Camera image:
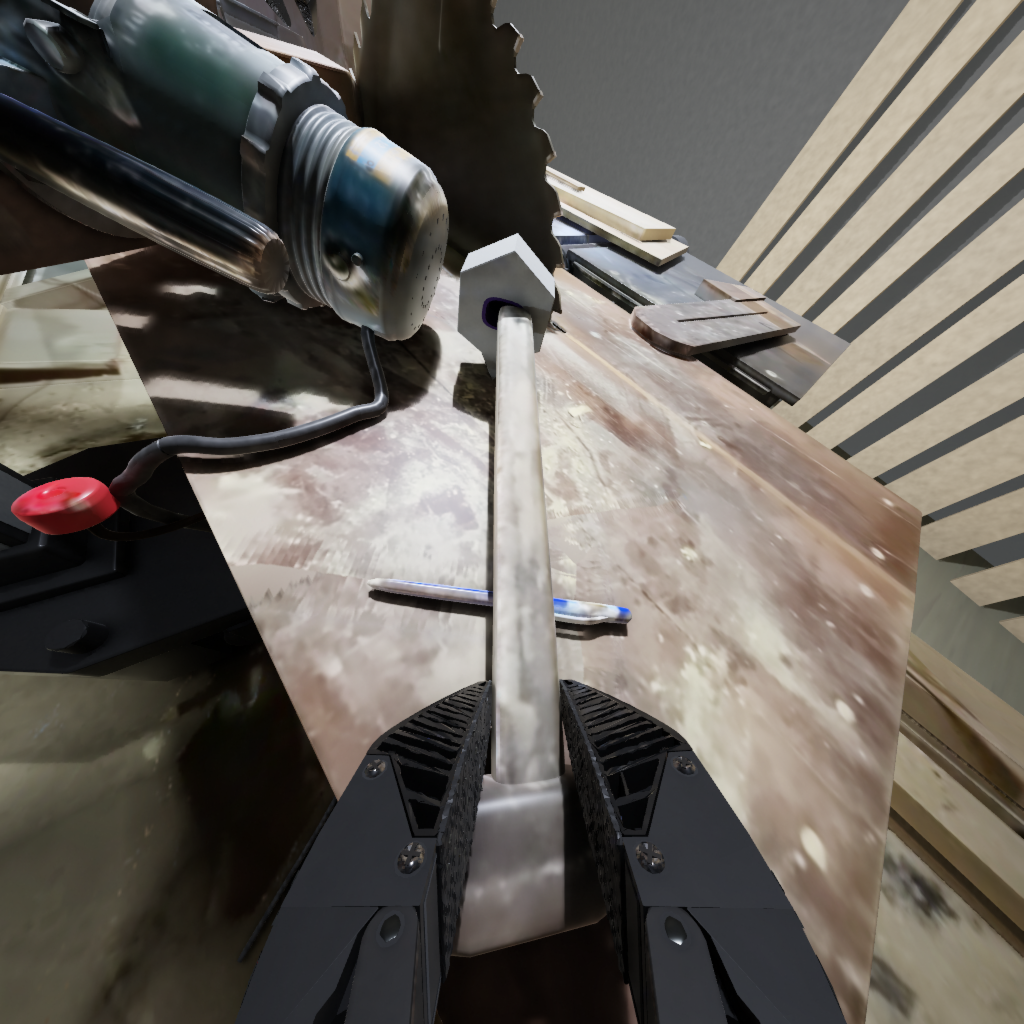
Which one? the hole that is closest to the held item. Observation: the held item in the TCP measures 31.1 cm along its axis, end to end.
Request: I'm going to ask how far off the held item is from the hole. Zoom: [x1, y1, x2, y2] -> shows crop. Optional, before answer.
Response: [450, 280, 580, 410]
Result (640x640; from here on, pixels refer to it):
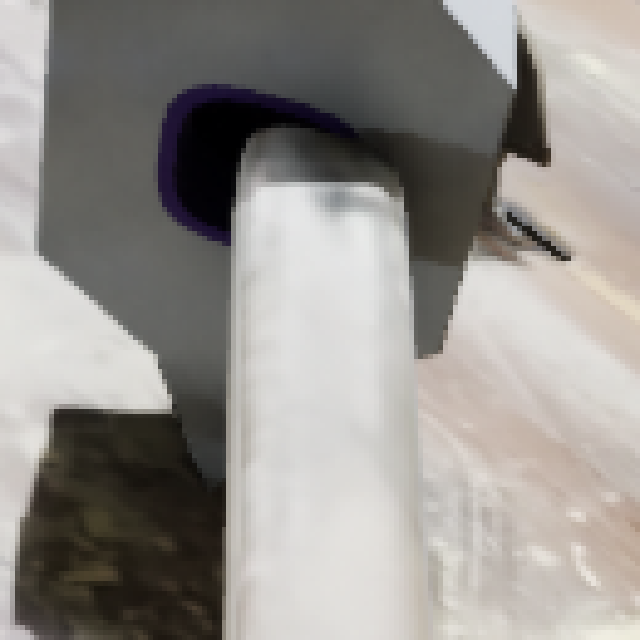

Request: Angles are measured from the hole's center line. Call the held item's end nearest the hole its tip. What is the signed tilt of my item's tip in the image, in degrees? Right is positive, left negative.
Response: -6°

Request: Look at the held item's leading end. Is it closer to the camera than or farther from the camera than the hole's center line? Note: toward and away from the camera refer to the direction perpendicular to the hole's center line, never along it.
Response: closer

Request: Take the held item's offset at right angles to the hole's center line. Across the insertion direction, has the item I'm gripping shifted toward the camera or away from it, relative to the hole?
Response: It has shifted toward the camera.

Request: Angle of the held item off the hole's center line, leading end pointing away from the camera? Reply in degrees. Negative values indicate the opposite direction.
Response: -7

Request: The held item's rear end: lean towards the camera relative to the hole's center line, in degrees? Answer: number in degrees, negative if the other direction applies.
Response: -7
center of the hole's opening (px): (263, 177)
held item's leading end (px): (317, 183)
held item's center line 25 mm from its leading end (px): (321, 283)
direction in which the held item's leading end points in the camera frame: [-0.02, -0.89, 0.45]
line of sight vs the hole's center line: 23°
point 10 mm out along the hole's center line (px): (258, 206)
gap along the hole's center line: 2.3 mm
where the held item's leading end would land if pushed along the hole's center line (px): (318, 177)
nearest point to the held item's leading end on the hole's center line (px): (262, 183)
